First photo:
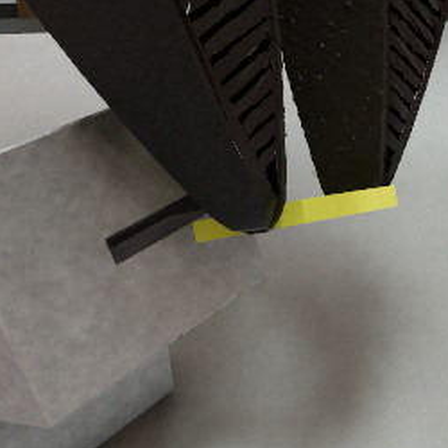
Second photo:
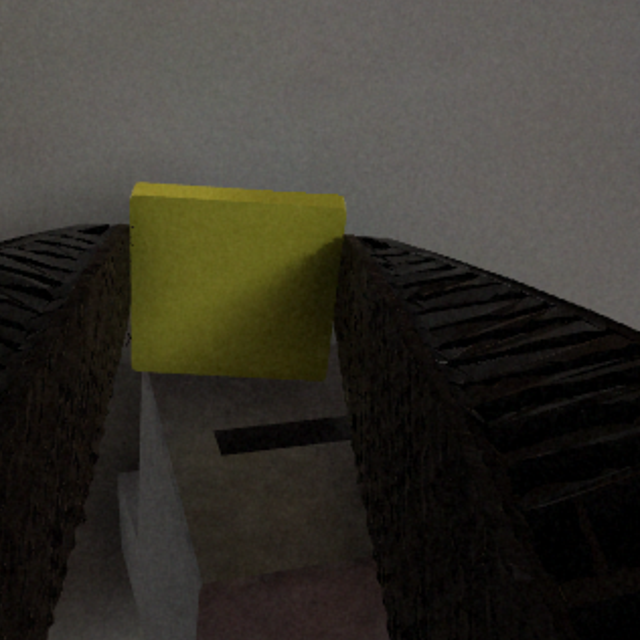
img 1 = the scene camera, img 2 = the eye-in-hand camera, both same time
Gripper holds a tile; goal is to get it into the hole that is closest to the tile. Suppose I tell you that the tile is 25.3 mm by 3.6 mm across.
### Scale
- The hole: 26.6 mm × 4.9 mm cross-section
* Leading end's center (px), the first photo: (243, 224)
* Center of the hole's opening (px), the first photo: (165, 221)
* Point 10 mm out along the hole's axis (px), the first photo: (201, 215)
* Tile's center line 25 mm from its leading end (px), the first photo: (353, 202)
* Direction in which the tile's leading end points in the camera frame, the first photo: [-0.70, 0.08, 0.71]
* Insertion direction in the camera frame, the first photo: [-0.69, 0.06, 0.72]
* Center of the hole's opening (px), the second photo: (314, 431)
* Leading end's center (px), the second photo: (229, 368)
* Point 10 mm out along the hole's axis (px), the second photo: (323, 370)
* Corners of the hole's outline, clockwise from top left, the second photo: (213, 430), (398, 409), (412, 432), (221, 455)
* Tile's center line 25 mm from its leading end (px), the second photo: (239, 197)
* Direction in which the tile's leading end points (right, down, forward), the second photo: [-0.07, 0.88, 0.48]
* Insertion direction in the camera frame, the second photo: [-0.09, 0.88, 0.46]
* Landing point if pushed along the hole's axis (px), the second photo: (225, 412)
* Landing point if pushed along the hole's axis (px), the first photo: (216, 228)

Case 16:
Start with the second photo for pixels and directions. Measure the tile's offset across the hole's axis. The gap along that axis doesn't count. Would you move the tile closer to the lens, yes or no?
Yes

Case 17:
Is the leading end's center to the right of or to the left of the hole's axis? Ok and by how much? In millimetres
Left, 12.1 mm

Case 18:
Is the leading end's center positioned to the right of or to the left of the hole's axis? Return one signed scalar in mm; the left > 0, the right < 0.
12.1

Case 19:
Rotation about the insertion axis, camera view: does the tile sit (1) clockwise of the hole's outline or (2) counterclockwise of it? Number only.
1

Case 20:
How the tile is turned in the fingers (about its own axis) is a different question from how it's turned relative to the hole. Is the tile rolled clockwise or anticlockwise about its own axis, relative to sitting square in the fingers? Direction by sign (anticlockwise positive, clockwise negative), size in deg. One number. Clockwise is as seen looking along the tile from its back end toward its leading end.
-1.5

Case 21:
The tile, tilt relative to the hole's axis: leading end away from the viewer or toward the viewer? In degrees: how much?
Away, 1.3°

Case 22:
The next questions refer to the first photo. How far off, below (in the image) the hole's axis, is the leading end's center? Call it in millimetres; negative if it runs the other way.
2.8

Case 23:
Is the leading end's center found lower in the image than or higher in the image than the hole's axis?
Lower
